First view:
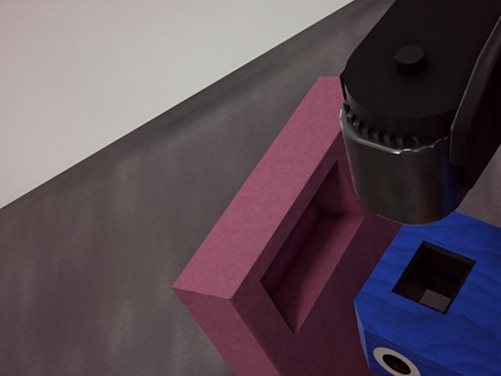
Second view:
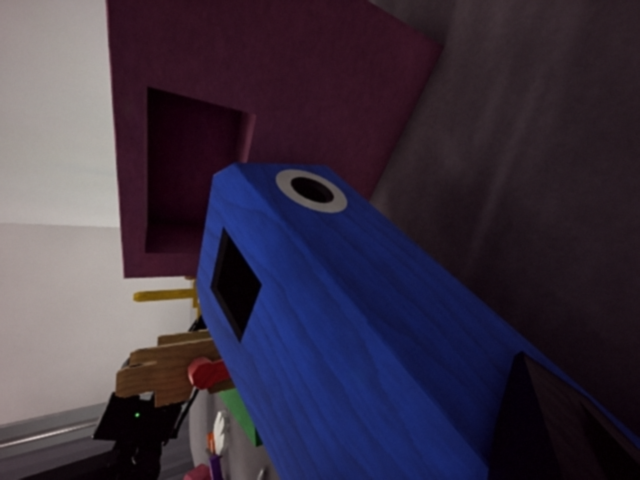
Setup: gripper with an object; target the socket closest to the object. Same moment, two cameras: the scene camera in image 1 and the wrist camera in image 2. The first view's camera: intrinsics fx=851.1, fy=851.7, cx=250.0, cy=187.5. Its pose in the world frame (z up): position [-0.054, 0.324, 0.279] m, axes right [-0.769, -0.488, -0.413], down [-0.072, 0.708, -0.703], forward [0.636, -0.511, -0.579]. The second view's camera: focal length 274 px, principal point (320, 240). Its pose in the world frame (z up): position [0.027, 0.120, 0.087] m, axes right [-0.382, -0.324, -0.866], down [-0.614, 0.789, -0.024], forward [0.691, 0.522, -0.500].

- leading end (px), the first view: (385, 278)
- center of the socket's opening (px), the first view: (316, 246)
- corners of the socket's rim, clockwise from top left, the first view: (336, 159), (364, 216), (294, 337), (259, 281)
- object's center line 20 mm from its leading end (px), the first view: (437, 300)
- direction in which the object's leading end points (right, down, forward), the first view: [-0.82, -0.32, 0.48]
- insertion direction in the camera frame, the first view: [-0.77, -0.07, 0.64]
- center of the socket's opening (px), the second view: (196, 189)
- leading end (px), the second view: (247, 230)
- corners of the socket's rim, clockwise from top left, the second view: (143, 85), (256, 114), (228, 253), (144, 253)
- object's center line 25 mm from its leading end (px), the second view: (289, 288)
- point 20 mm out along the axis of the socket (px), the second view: (200, 221)
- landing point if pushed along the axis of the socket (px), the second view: (234, 193)
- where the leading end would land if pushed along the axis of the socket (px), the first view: (329, 270)
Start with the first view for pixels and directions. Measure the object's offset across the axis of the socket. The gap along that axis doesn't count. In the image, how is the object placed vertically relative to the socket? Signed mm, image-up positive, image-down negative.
-7.8 mm
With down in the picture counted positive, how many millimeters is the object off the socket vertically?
7.8 mm
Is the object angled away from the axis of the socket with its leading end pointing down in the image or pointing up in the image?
up
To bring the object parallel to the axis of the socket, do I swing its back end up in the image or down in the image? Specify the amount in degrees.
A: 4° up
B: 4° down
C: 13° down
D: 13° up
D
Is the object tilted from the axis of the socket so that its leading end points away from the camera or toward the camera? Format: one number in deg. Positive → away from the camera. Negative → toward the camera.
-11
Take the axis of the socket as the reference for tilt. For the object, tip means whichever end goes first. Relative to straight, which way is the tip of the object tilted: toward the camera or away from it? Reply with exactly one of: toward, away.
toward
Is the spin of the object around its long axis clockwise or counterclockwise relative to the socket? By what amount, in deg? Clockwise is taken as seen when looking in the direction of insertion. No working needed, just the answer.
0°
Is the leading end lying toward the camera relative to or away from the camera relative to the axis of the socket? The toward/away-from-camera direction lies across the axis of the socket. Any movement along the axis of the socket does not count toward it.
away
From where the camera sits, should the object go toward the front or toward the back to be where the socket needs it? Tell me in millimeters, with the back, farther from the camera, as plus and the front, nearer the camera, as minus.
-10.8 mm
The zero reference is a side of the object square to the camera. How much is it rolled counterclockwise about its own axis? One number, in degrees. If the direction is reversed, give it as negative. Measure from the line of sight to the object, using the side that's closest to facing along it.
-30
